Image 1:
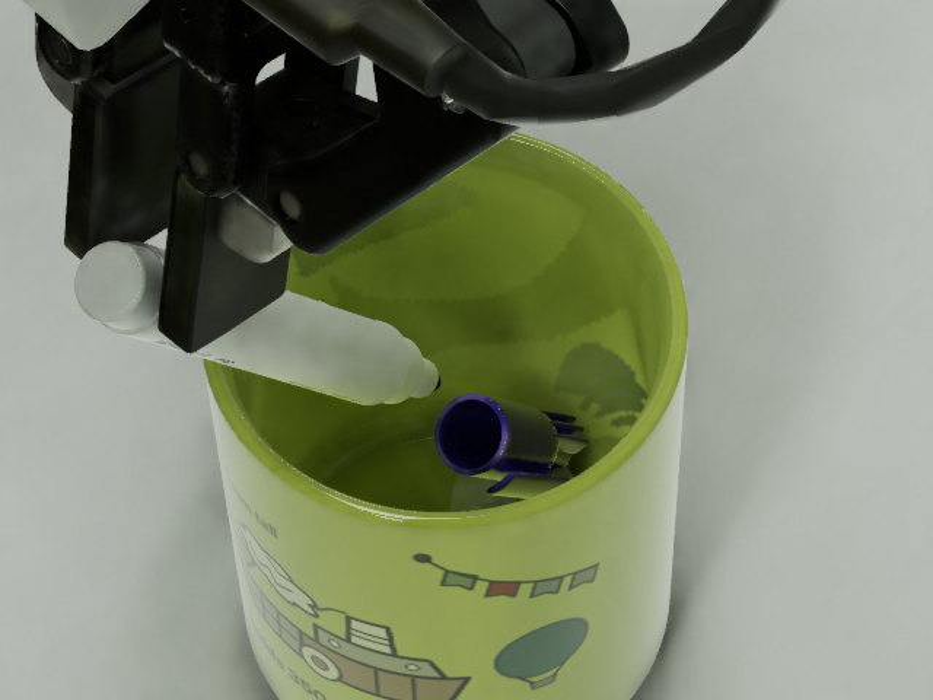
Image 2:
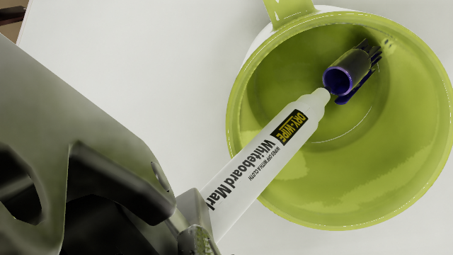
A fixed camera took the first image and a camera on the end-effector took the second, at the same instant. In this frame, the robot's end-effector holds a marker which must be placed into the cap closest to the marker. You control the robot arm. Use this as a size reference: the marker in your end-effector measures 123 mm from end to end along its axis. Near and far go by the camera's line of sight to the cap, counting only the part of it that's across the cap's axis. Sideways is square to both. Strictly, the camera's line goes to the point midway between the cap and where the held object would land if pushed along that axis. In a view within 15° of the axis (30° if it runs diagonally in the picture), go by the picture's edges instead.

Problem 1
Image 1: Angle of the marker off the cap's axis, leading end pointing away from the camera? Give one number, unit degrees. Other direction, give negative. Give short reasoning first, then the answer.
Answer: If it were straight, the marker would be seen about 27° from end-on
It's seen about 25° from end-on
Its tail end leans 27 - 25 = 2° towards the camera, so its leading end points away from the camera
So: 2
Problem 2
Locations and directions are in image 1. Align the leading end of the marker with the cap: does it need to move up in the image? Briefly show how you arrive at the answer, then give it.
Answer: Leading end at (437, 383), cap at (470, 434)
Gap along the axis ≈ 18.0 mm
Pushed straight in, it lands at (480, 392)
Its miss has a component of 42.4 px up in the image
Scale that way ≈ 5.31 px/mm
Offset = 42.4 / 5.31 = 8.0 mm
So: no
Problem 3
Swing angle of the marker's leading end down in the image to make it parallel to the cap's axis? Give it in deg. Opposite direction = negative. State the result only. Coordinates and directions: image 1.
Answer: -2
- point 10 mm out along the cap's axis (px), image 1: (446, 429)
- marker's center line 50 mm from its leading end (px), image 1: (317, 346)
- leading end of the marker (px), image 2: (329, 87)
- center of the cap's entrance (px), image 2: (336, 81)
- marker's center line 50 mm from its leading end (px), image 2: (274, 146)
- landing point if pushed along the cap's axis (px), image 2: (346, 71)
